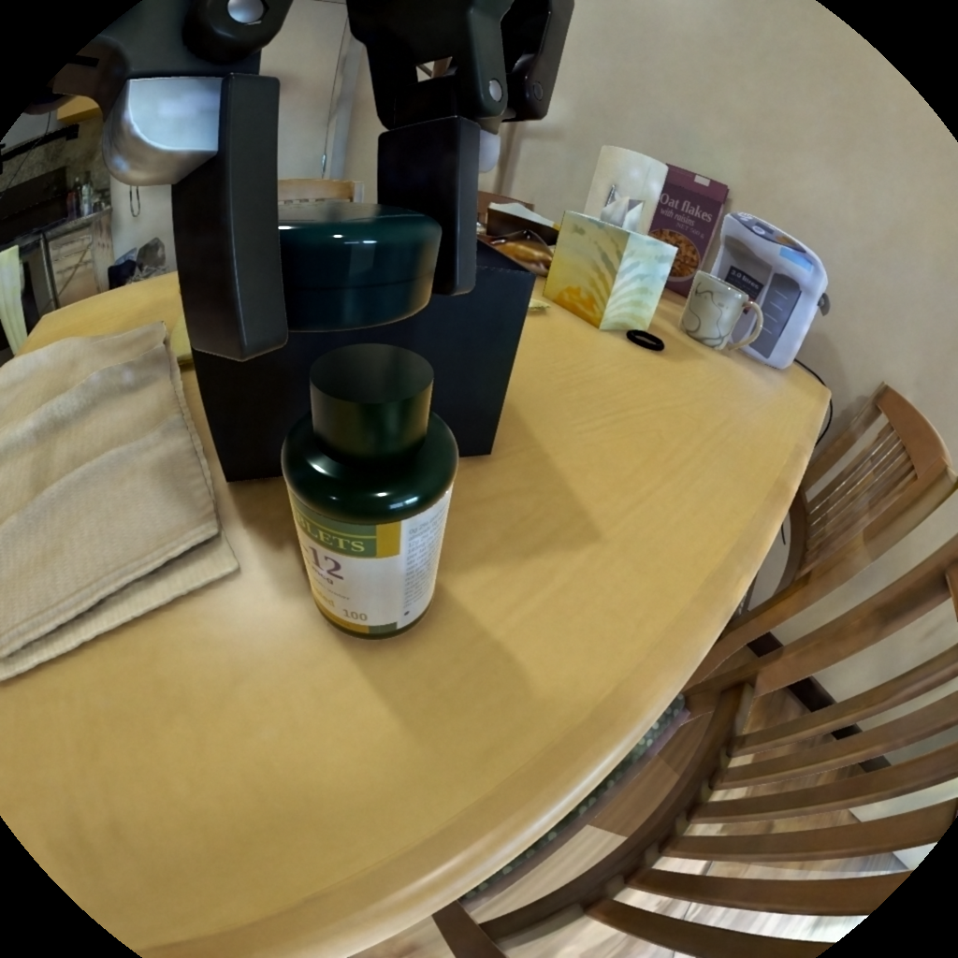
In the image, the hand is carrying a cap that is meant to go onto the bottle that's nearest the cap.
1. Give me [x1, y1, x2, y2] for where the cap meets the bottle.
[90, 160, 500, 570]
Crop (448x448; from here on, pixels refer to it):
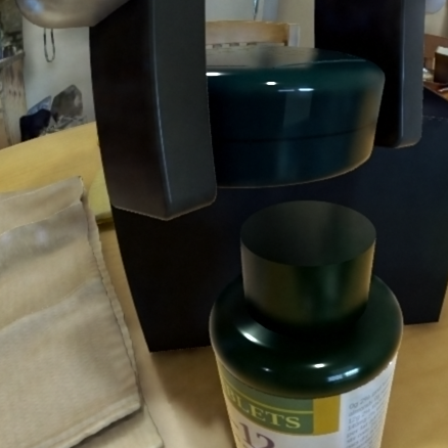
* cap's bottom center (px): (258, 145)
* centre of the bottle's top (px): (308, 229)
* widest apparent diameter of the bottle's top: 135 px
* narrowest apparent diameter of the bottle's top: 66 px
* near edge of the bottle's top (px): (311, 266)
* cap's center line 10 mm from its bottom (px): (260, 88)
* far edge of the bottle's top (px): (306, 200)
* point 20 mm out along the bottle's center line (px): (313, 144)
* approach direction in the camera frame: [-0.18, 0.72, 0.67]
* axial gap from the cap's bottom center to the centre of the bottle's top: 24 mm
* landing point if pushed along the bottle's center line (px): (259, 261)
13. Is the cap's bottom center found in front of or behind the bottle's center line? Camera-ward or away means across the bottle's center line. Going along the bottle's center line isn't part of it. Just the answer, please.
in front
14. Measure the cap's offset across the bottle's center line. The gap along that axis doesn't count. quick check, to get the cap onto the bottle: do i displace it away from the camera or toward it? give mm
away from the camera, 13 mm
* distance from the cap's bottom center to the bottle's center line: 17 mm
